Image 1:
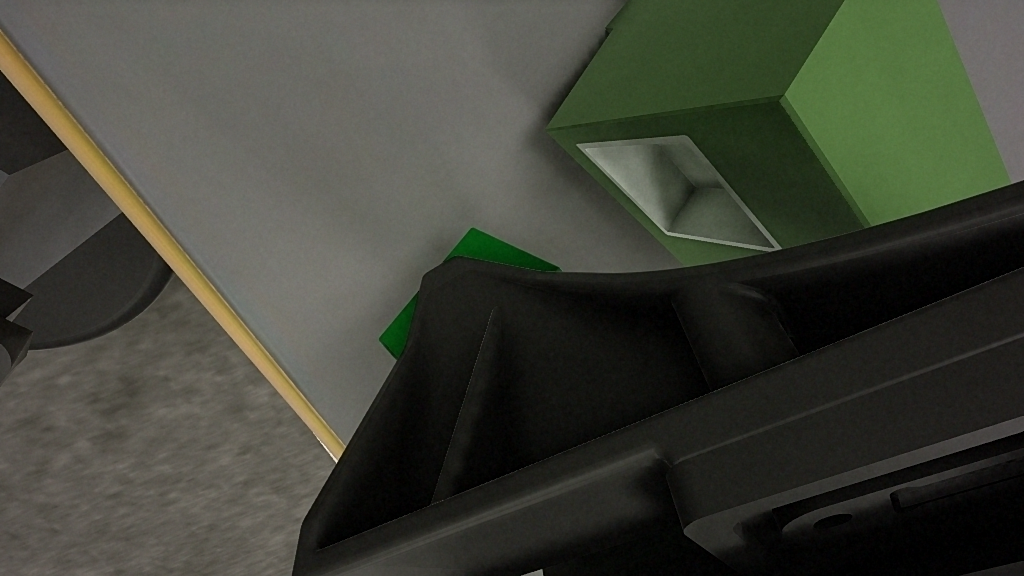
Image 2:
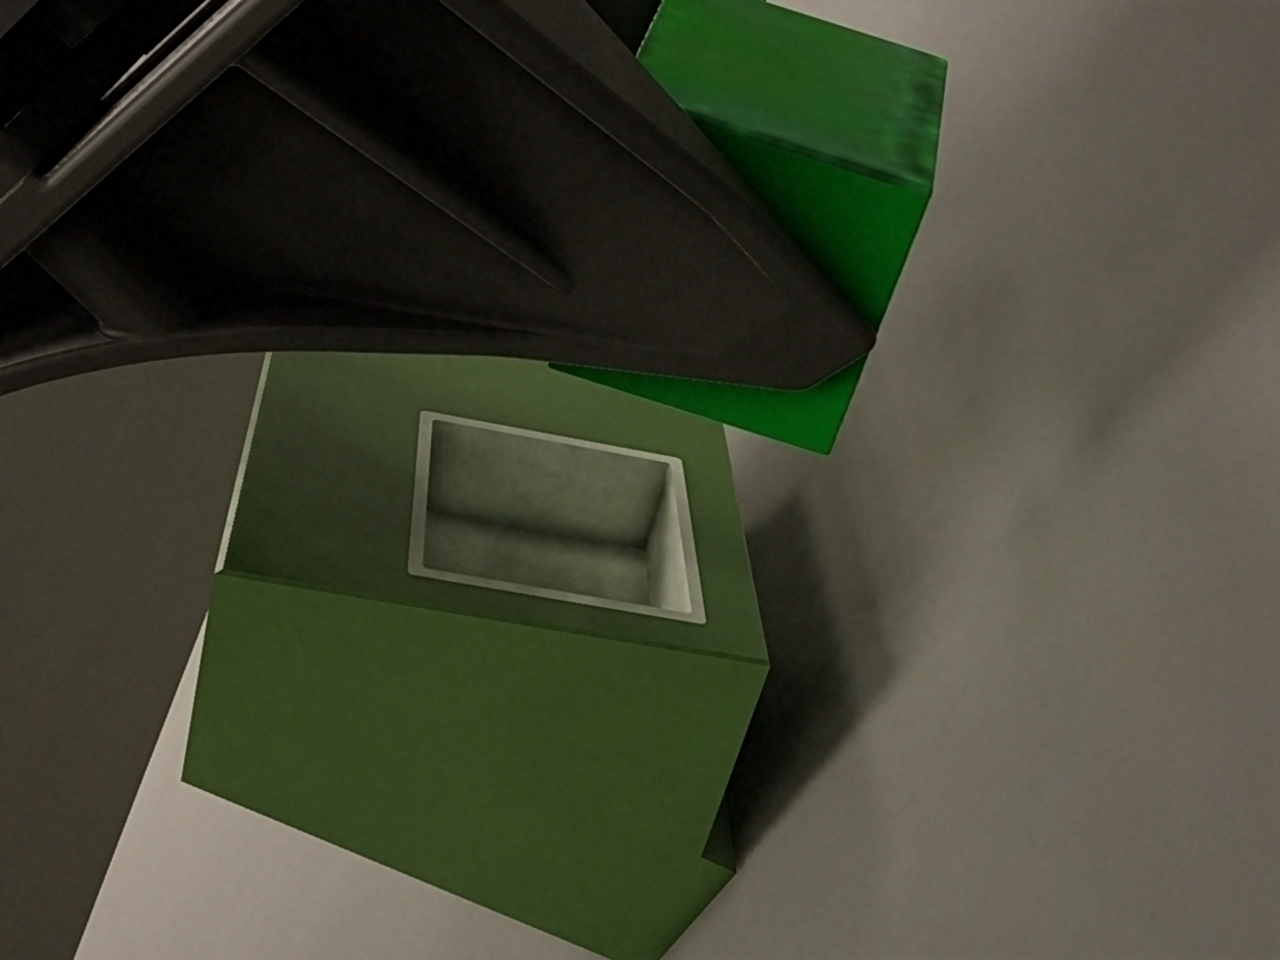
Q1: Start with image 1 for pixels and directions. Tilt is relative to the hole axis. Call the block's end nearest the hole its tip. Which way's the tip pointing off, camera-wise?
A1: Away from the camera.
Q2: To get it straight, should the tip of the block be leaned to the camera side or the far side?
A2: Lean it 4° to the camera side.
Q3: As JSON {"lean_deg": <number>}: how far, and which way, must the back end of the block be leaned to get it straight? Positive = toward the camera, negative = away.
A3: {"lean_deg": -4}
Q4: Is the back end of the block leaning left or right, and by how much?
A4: Left, 5°
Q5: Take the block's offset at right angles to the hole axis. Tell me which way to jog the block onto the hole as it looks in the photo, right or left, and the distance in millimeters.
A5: Right, 14.0 millimeters
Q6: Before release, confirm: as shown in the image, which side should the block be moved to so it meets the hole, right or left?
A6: Right
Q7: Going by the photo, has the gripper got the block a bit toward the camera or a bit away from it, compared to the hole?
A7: A bit away from the camera, 5.5 mm.
